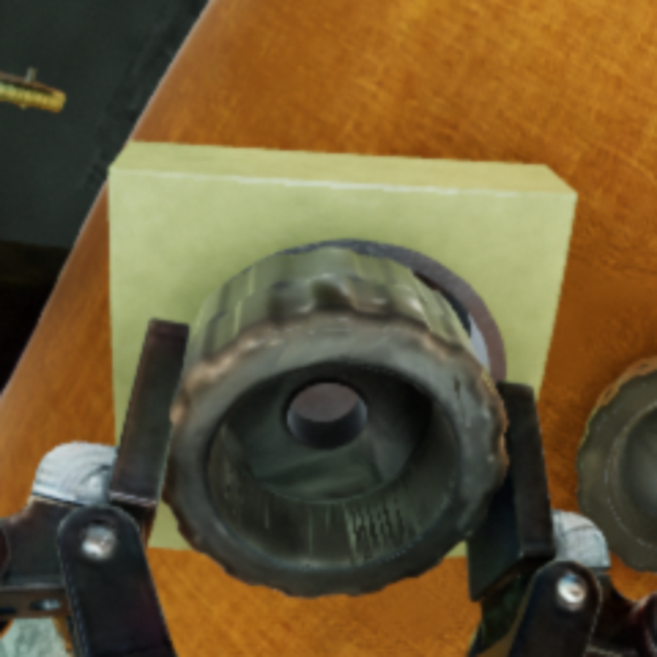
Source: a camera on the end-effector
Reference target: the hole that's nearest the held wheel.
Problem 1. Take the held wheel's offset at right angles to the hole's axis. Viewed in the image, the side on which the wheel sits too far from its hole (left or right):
Left
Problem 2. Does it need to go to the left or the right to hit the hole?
right
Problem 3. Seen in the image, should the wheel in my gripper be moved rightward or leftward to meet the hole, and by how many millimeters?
Rightward, 3.9 mm
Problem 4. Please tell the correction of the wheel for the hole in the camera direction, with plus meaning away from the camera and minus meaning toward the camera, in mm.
+8.8 mm
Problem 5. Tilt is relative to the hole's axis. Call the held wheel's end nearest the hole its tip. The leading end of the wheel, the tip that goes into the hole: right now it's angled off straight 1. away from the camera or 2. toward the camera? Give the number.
1
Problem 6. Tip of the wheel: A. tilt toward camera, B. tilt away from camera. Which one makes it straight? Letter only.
A
